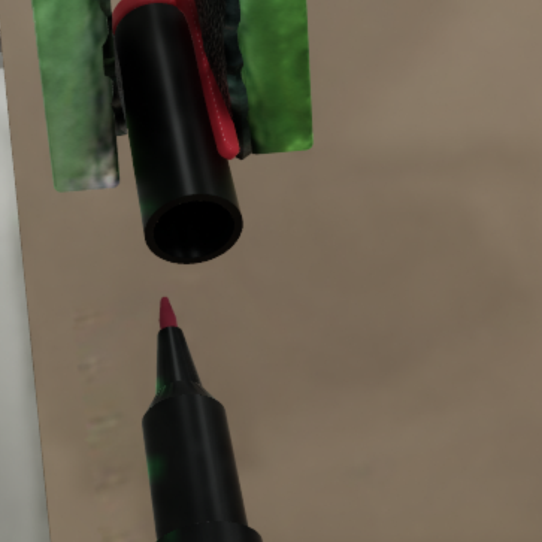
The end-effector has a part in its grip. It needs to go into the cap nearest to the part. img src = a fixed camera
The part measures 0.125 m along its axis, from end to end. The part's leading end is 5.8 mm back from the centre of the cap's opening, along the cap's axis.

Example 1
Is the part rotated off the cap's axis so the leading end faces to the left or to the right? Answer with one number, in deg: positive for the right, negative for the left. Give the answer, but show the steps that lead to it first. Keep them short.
Leading end at (164, 297)
20 mm back along its center line: (189, 452)
If it were straight, that would be at (191, 450)
The difference has a component of 2.0 px to the left
At about 10.22 px/mm, that's 2.0 / 10.22 = 0.2 mm
Its rear end leans asin(0.2 / 20) = 1° that way, so its leading end points to the right
Answer: 1
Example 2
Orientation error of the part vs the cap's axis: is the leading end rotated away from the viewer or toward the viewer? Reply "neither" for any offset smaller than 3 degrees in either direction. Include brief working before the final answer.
Leading end at (164, 297)
20 mm back along its center line: (189, 452)
If it were straight, that would be at (191, 450)
The difference has a component of 2.2 px away from the viewer
At about 5.77 px/mm, that's 2.2 / 5.77 = 0.4 mm
Its rear end leans asin(0.4 / 20) = 1° that way, so its leading end points toward the viewer
Answer: neither
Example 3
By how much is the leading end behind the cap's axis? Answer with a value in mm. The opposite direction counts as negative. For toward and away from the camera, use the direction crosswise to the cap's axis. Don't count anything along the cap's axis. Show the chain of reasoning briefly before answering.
Leading end at (164, 297), cap at (193, 230)
Gap along the axis ≈ 5.8 mm
Pushed straight in, it lands at (157, 258)
Its miss has a component of 20.5 px away from the viewer
Scale that way ≈ 6.24 px/mm
Offset = 20.5 / 6.24 = 3.3 mm
Answer: 3.3
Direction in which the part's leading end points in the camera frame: [-0.11, -0.77, 0.63]
